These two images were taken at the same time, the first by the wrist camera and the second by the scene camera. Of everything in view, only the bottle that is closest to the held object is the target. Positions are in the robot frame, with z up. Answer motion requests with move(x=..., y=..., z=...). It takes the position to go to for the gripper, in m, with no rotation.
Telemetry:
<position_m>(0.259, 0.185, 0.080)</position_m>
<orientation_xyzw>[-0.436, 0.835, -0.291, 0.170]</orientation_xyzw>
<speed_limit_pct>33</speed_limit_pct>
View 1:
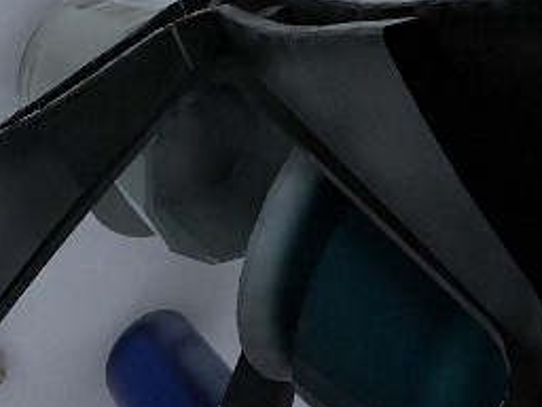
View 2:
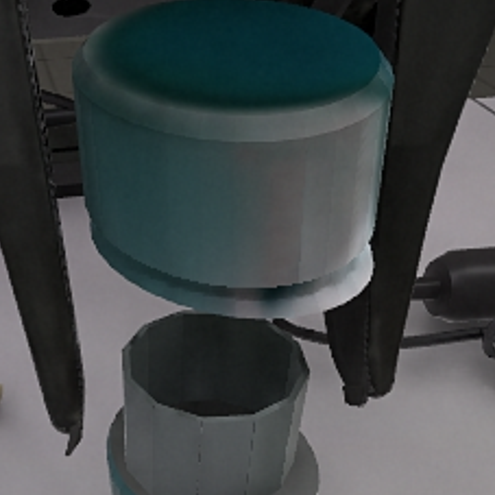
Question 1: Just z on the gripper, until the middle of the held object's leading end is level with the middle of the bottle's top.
move(x=0.259, y=0.185, z=0.055)

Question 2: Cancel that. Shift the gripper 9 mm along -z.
move(x=0.259, y=0.185, z=0.071)
